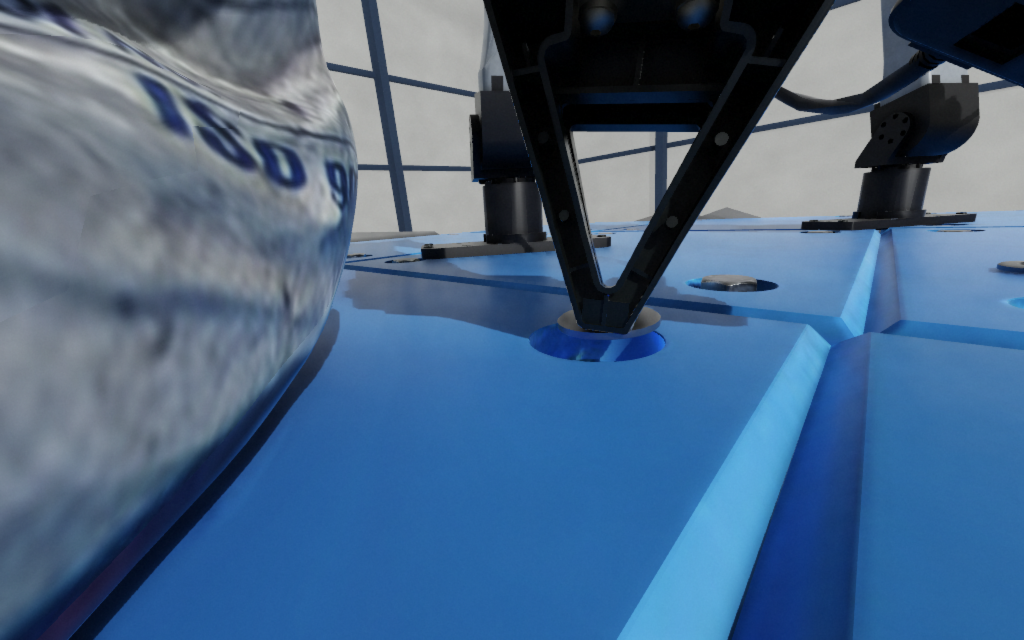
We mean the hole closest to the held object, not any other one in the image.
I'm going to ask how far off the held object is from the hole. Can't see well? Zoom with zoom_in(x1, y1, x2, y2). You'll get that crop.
zoom_in(460, 190, 770, 500)
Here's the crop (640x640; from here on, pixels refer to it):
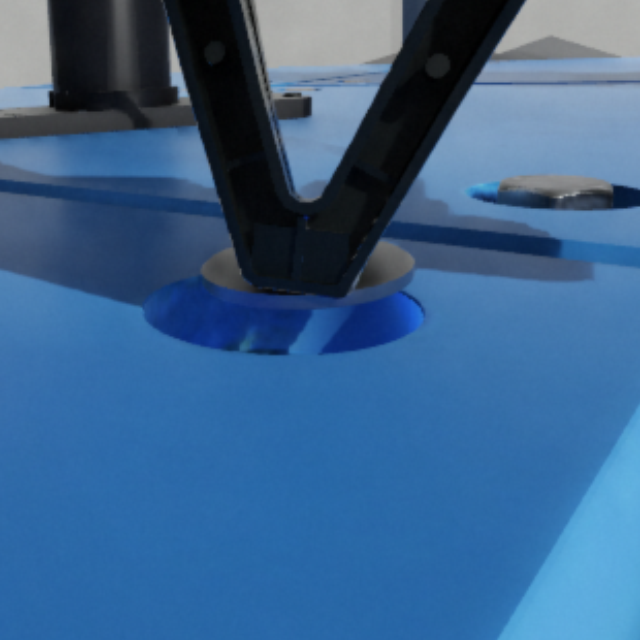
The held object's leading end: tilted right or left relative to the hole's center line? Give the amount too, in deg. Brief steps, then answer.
Leading end at (304, 276)
10 mm back along its center line: (302, 210)
If it were straight, that would be at (305, 209)
The difference has a component of 3.9 px left
At about 7.19 px/mm, that's 3.9 / 7.19 = 0.5 mm
Its tail end leans asin(0.5 / 10) = 3° that way, so its leading end points right
So: right, 3°
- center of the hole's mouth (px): (279, 305)
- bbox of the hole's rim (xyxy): [142, 269, 424, 354]
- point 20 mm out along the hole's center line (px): (279, 170)
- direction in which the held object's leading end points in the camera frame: [0.11, 0.96, 0.26]
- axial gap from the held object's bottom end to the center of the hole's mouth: 4.2 mm
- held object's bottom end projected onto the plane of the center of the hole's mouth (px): (304, 304)
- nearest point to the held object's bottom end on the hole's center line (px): (279, 278)
